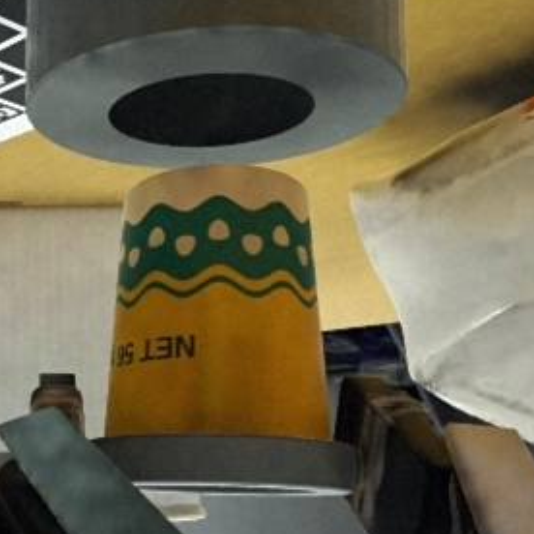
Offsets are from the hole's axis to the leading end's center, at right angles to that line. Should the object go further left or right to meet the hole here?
left
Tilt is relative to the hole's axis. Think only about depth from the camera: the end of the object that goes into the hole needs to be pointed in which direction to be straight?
Toward the camera
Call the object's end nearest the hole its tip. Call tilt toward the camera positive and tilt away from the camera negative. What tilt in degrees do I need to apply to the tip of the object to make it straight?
+6°
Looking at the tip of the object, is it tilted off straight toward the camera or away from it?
Away
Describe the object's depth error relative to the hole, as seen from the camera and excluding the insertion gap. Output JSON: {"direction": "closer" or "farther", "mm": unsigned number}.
{"direction": "farther", "mm": 6.0}
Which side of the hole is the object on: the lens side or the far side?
the far side
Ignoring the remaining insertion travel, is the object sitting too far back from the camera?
Yes.
